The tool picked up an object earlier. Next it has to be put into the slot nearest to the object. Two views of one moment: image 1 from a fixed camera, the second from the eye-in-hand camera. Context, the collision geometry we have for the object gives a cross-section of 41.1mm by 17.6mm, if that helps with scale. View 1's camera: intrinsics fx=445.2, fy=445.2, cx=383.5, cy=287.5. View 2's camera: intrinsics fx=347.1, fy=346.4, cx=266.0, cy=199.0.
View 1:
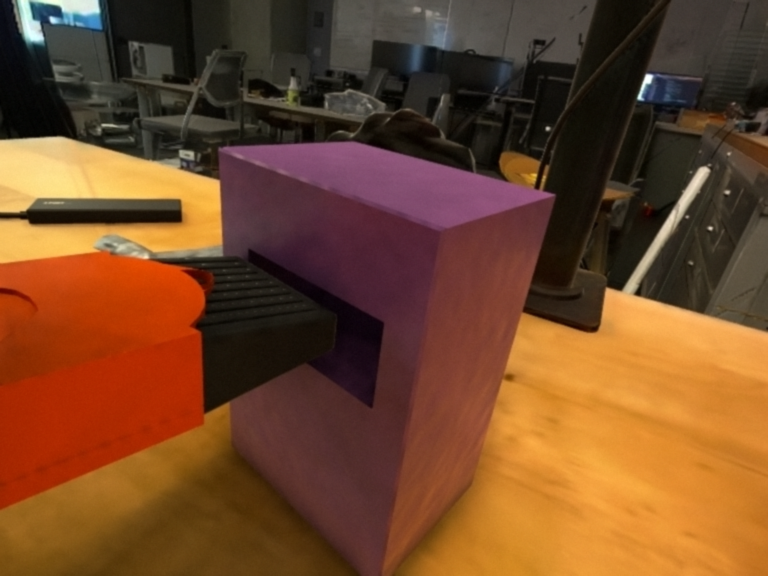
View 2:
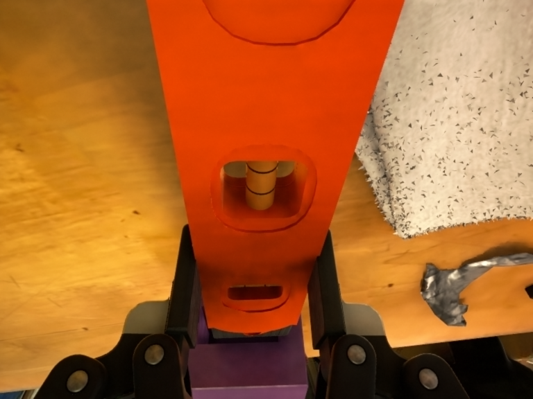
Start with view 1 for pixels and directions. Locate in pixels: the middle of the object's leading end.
(282, 297)

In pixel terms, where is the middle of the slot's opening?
(305, 322)

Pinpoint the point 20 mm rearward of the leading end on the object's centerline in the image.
(197, 317)

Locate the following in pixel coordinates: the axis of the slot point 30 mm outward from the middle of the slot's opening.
(176, 375)

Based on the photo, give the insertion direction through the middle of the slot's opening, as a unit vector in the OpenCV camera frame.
[0.65, -0.26, 0.71]

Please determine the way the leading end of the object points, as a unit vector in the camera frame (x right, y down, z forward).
[0.69, -0.19, 0.70]

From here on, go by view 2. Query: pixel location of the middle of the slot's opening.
(239, 323)

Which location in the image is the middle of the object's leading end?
(250, 329)

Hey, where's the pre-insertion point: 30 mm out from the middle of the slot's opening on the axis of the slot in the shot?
(235, 297)

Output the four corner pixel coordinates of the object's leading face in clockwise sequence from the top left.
(214, 323), (286, 320), (287, 336), (213, 339)

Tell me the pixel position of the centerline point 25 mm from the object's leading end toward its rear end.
(252, 311)

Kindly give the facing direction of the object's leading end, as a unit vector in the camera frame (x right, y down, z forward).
[-0.06, 0.65, 0.76]

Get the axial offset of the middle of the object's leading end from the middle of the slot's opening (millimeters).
1.5

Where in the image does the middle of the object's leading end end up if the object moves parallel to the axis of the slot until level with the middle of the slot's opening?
(250, 330)

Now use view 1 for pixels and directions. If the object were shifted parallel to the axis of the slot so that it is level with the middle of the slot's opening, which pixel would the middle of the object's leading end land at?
(288, 295)

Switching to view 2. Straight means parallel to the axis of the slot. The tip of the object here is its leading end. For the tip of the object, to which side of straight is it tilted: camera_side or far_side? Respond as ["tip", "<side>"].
["tip", "far_side"]

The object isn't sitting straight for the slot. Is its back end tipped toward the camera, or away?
Toward

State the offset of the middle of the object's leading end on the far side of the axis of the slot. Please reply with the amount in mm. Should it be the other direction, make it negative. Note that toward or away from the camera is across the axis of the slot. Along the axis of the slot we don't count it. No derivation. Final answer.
-5.2

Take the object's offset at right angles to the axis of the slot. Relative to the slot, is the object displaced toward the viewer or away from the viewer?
Toward the viewer

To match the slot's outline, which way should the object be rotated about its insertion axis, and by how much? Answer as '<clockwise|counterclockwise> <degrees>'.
clockwise 2

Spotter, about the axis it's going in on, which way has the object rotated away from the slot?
Counterclockwise

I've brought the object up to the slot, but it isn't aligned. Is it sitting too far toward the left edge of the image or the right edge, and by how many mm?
The right edge, 5.7 mm

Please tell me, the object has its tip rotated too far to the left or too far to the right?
Too far to the left.

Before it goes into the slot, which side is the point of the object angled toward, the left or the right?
It's angled toward the left.

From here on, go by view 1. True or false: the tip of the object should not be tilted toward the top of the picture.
False

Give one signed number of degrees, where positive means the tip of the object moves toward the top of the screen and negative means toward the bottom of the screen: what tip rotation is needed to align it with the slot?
5
